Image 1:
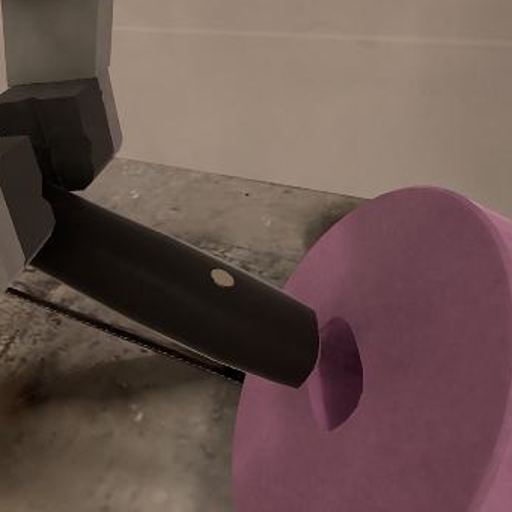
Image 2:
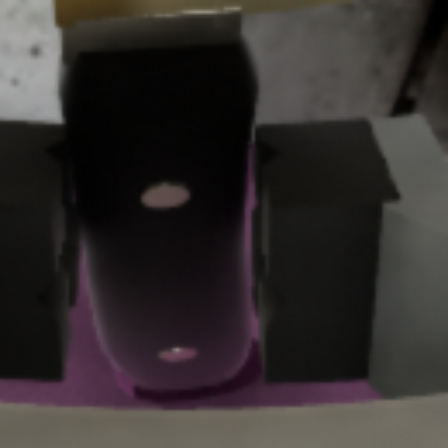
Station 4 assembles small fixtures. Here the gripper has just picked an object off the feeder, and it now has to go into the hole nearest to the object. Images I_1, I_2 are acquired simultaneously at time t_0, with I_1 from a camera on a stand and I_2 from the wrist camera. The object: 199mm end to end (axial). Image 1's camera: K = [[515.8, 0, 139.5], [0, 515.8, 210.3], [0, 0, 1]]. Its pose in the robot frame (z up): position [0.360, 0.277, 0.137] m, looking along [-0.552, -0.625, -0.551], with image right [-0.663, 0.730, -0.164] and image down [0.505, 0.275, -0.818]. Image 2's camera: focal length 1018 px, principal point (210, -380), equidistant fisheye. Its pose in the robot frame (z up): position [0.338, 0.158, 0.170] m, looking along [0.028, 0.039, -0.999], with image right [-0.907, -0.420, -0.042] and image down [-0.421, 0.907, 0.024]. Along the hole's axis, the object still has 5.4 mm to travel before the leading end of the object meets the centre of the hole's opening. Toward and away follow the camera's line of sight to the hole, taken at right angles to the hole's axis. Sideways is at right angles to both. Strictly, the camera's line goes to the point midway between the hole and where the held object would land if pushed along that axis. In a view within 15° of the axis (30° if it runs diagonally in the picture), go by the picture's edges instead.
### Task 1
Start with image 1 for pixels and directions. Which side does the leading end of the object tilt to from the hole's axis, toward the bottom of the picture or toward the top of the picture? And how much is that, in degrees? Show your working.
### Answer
Leading end at (312, 353)
30 mm back along its center line: (151, 274)
If it were straight, that would be at (151, 280)
The difference has a component of 6.7 px toward the top of the picture
At about 6.04 px/mm, that's 6.7 / 6.04 = 1.1 mm
Its tail end leans asin(1.1 / 30) = 2° that way, so its leading end points toward the bottom of the picture
Final answer: 2° down

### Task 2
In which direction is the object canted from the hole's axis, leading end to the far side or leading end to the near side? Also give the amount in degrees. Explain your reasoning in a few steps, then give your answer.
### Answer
If it were straight, the object would be seen about 62° from end-on
It's seen about 71° from end-on
Its tail end leans 71 - 62 = 9° to the far side, so its leading end points to the near side
Final answer: 9° to the near side

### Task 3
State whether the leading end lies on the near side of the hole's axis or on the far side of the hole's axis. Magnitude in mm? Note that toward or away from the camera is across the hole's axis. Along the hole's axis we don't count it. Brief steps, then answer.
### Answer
Image 1: leading end at (312, 353), hole at (331, 369)
Image 2: leading end at (177, 359), hole at (188, 353)
Let g be the gap along the axis, d the offset away from image 1's camera, and s the offset downward in image 1
s ≈ -1.1 mm
In image 1 it looks 3.6 mm out along the axis: 0.86 g + 0.5 d = 3.6
In image 2 it looks -1.7 mm across the axis (right is positive): 0.95 d - 0.3 s = -1.7
Solving: g = 5.4 mm, d = -2.1 mm
Final answer: 2.1 mm to the near side

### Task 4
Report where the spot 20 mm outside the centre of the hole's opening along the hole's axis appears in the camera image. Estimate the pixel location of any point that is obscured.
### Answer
(229, 323)

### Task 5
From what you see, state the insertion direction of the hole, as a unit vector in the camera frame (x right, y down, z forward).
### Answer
[0.90, 0.42, 0.09]

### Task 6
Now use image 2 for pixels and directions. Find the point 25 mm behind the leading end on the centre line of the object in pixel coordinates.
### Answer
(174, 292)

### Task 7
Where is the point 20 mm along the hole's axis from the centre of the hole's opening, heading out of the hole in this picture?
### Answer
(166, 314)

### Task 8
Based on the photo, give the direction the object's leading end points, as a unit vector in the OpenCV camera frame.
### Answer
[-0.01, 0.87, 0.49]

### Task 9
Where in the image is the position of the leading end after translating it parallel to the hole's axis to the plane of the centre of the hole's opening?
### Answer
(183, 368)

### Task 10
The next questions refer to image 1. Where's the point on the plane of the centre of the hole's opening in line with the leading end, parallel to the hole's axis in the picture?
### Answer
(340, 366)

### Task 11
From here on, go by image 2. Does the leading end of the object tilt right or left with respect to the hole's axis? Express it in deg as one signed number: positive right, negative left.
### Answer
-9

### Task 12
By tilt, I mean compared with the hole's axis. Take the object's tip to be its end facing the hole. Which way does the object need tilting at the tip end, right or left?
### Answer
Right
